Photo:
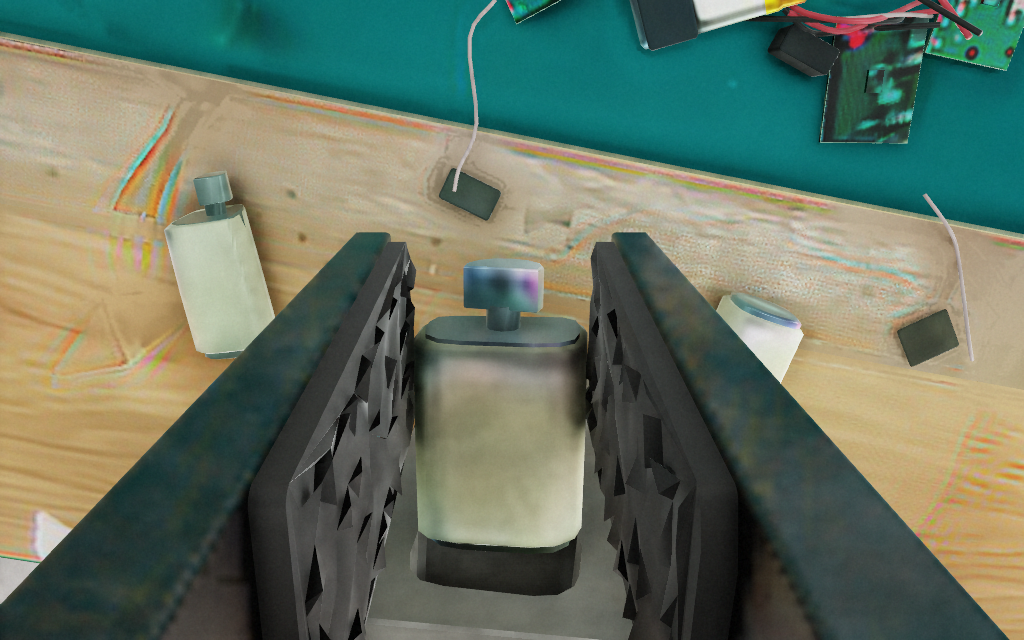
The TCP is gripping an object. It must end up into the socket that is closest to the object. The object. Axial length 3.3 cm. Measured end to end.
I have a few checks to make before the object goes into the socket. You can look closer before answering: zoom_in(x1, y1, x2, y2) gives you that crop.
zoom_in(230, 90, 780, 640)
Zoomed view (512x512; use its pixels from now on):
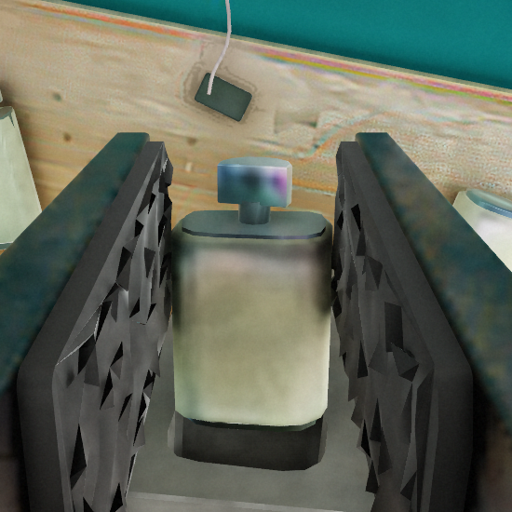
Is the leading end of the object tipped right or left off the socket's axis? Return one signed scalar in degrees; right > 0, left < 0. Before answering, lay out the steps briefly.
Leading end at x=251, y=410
30 mm back along its center line: x=253, y=191
If it were straight, that would be at x=268, y=197
The difference has a component of 15.1 px left
At about 8.24 px/mm, that's 15.1 / 8.24 = 1.8 mm
Its rear end leans asin(1.8 / 30) = 3° that way, so its leading end points right
Answer: 3
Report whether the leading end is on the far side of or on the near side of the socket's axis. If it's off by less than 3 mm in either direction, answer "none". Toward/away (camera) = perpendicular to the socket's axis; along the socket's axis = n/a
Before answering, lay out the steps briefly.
Leading end at x=251, y=410, socket at x=248, y=432
Gap along the axis ≈ 3.5 mm
Pushed straight in, it lands at x=250, y=432
Its miss has a component of 0.9 px to the far side
Scale that way ≈ 4.57 px/mm
Offset = 0.9 / 4.57 = 0.2 mm
Answer: none
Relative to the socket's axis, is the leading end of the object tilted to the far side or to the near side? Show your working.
If it were straight, the object would be seen about 55° from end-on
It's seen about 60° from end-on
Its rear end leans 60 - 55 = 5° to the far side, so its leading end points to the near side
Answer: near side
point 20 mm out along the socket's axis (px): x=258, y=299
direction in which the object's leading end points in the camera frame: [-0.01, 0.97, 0.26]
